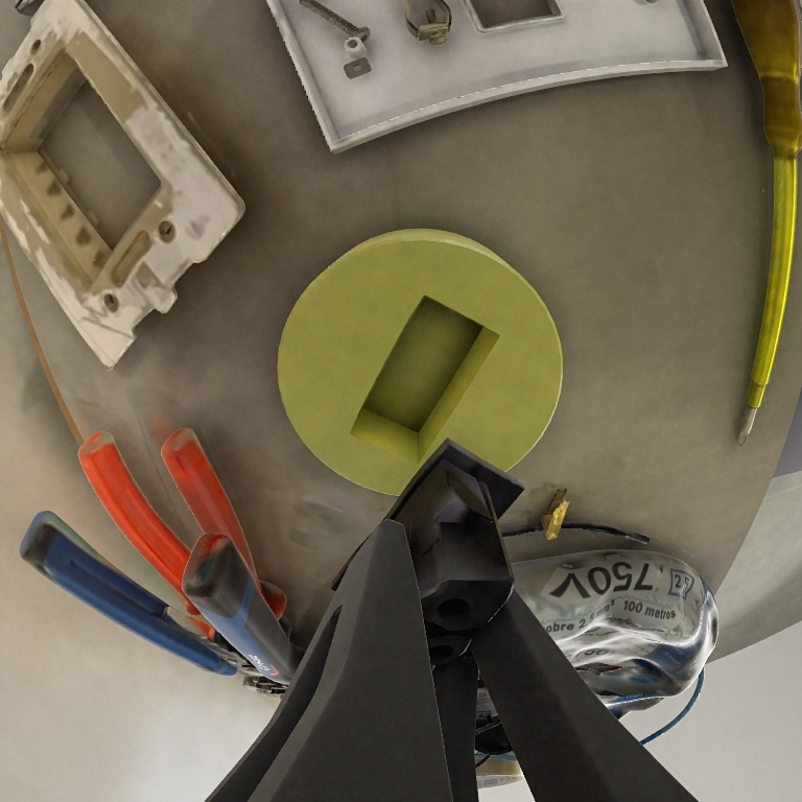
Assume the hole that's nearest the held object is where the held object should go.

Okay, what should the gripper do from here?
Swing the held object's rear end 6.0° left and 7.7° away from the camera, pivoting on its leading end. Twist it 7.0° counterclockwise, as seen from its rear end. Move the held object 13.5 mm towards the camera. Then push it straight in.

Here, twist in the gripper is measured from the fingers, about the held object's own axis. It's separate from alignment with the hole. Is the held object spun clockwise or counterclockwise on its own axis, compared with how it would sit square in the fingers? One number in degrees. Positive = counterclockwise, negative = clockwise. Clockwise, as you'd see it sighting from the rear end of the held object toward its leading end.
-7.0

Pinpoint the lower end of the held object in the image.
(421,537)

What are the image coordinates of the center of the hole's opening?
(419,387)

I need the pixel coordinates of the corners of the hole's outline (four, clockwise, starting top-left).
(421,293), (501,335), (417,464), (347,433)

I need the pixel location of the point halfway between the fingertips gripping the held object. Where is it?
(421,557)

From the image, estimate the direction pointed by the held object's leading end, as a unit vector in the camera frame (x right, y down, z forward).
[-0.06, -0.35, 0.93]

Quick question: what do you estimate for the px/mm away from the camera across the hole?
3.6

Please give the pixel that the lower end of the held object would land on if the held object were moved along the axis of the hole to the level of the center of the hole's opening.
(422,432)

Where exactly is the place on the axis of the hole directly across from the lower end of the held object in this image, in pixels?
(418,484)

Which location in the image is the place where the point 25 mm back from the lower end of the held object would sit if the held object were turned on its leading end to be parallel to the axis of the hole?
(420,651)

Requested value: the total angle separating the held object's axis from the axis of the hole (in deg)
9.7°
